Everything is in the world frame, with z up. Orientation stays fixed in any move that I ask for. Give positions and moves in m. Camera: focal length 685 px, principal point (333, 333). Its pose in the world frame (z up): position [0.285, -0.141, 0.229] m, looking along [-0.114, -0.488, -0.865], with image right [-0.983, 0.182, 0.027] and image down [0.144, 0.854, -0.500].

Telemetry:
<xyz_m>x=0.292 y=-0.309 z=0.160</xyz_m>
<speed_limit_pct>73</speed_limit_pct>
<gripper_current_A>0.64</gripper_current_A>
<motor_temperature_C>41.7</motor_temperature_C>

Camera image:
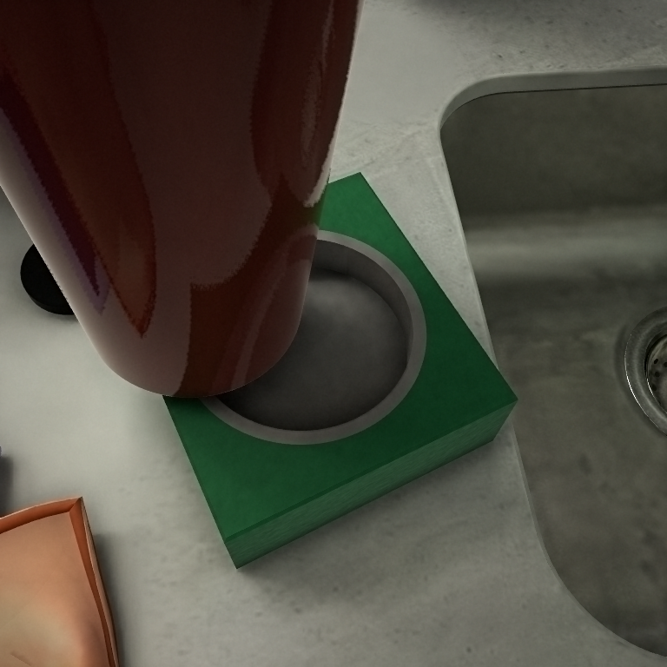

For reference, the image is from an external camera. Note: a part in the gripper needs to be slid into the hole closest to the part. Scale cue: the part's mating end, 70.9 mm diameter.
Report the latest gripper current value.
0.64 A

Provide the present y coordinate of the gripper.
-0.309 m
